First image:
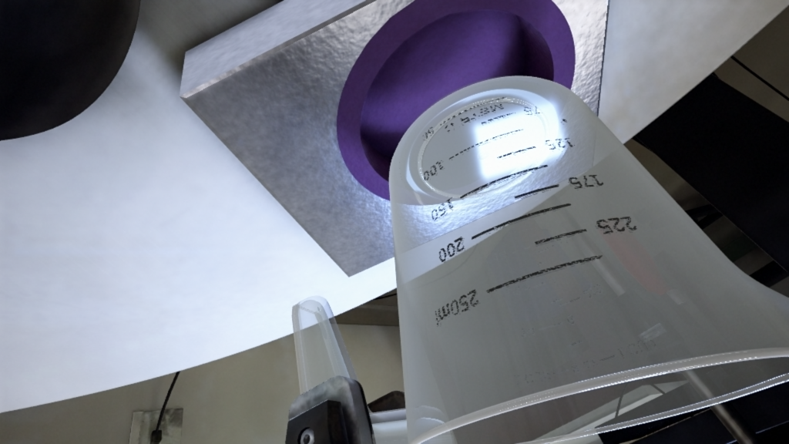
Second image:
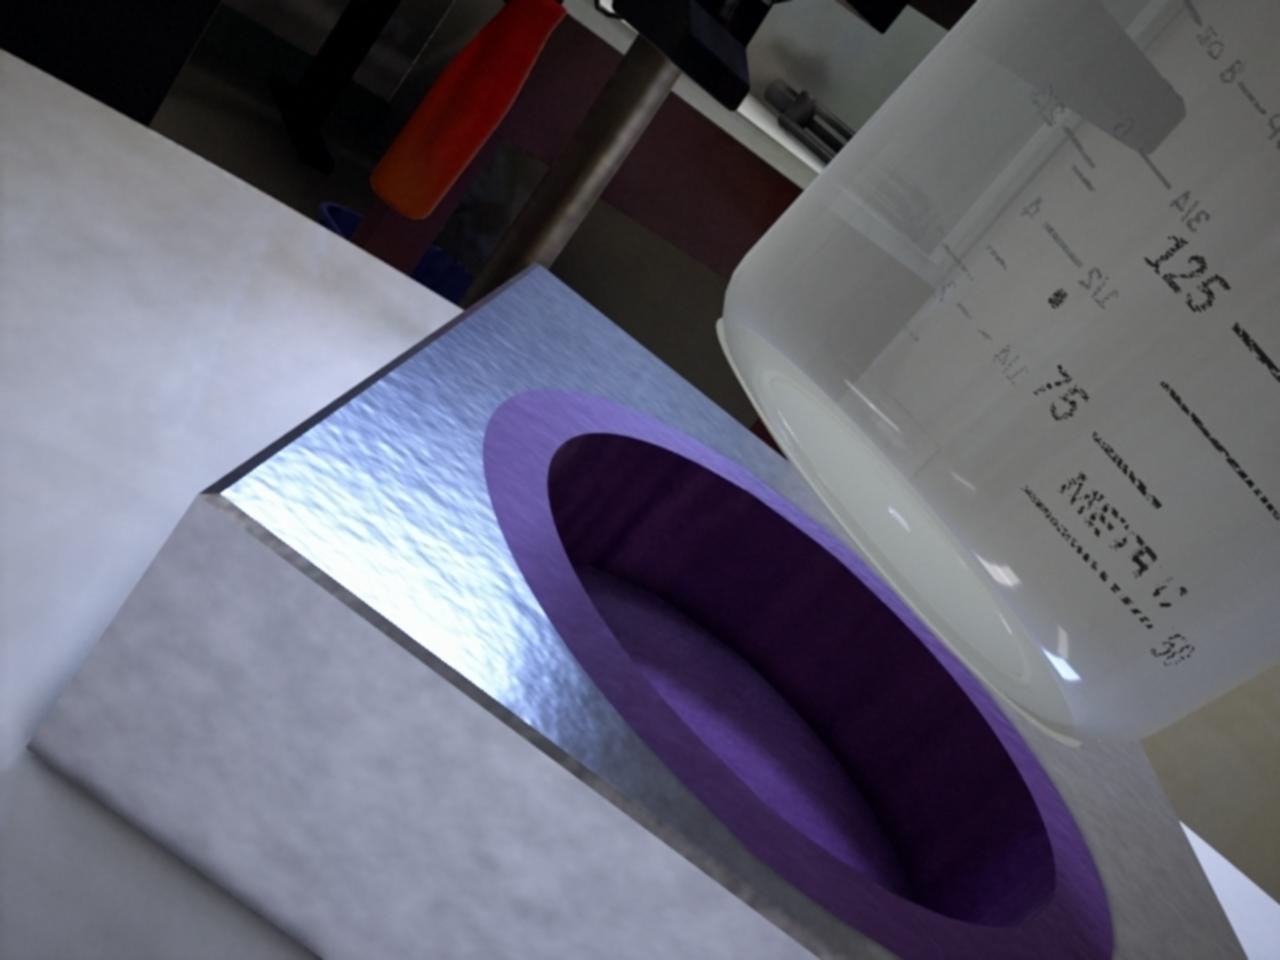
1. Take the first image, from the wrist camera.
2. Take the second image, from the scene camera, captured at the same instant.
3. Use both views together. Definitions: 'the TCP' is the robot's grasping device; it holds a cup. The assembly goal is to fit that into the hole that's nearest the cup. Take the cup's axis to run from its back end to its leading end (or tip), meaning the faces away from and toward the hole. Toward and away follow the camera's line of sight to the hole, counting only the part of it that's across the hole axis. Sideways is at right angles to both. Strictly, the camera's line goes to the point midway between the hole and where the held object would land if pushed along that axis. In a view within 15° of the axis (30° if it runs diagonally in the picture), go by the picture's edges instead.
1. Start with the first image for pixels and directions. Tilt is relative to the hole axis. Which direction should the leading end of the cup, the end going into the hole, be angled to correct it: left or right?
left

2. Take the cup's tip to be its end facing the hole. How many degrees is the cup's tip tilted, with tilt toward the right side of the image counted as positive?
9°

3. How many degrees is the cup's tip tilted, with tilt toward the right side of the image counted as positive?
9°

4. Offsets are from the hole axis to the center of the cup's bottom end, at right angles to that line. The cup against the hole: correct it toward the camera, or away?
toward the camera

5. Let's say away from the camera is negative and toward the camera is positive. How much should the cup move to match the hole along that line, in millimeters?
+6 mm
